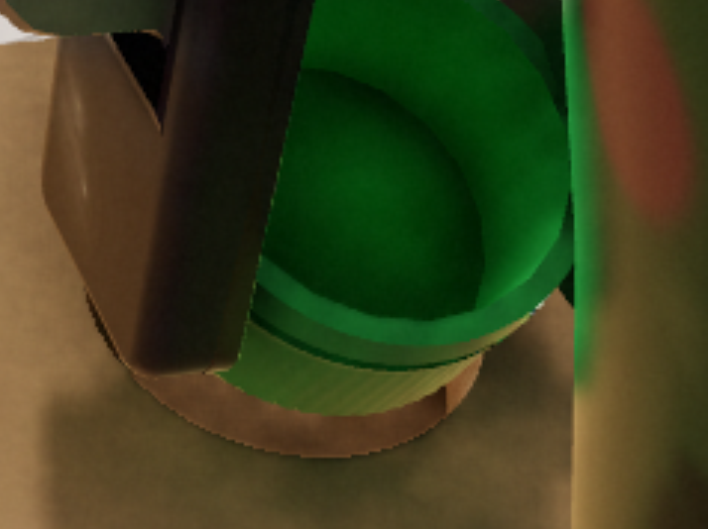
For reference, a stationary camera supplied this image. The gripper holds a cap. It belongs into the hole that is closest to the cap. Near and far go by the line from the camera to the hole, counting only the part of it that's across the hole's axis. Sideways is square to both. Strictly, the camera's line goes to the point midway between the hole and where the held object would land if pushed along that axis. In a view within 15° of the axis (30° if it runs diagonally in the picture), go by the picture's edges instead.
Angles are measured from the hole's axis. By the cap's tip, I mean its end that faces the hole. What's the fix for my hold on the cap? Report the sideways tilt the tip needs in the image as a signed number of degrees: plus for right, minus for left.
10°
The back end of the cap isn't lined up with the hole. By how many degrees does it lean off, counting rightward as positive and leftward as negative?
+10°
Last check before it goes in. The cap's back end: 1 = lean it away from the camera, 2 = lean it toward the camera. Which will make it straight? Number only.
1
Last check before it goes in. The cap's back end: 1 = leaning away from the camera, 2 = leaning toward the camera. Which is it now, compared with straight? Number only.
2
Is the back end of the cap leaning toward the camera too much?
Yes
